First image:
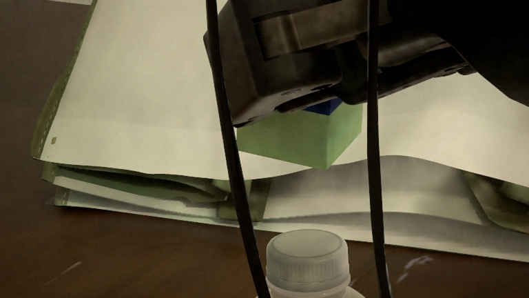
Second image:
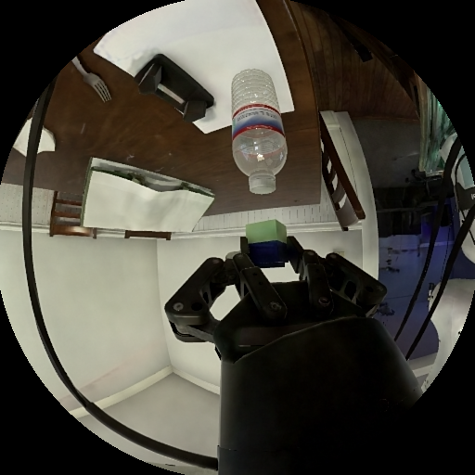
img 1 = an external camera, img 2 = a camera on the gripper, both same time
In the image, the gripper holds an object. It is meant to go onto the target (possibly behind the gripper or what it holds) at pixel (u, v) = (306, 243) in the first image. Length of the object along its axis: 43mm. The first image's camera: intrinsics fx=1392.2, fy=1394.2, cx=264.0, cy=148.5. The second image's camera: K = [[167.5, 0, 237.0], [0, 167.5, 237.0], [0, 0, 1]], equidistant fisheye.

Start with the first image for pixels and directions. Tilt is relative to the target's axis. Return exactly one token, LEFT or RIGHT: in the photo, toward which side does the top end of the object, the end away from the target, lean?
RIGHT
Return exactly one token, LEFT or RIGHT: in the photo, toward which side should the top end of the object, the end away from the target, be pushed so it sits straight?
LEFT
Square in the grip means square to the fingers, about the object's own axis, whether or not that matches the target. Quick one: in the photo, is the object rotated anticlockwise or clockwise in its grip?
It's rotated anticlockwise in its grip.
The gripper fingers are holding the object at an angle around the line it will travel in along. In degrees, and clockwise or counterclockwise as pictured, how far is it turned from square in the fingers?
33 degrees, counterclockwise
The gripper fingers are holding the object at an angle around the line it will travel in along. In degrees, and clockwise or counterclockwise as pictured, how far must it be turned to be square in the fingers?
33 degrees, clockwise
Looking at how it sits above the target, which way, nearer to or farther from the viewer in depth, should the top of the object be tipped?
Away from the viewer
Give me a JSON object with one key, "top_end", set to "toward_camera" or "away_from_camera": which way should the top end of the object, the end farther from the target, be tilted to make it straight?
{"top_end": "away_from_camera"}
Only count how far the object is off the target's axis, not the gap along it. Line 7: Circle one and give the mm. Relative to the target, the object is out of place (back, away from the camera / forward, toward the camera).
Forward, toward the camera, 1.7 mm
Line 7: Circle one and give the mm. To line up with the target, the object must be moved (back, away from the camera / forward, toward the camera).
Back, away from the camera, 1.7 mm
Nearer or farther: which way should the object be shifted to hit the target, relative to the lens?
Farther
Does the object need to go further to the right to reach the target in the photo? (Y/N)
Y
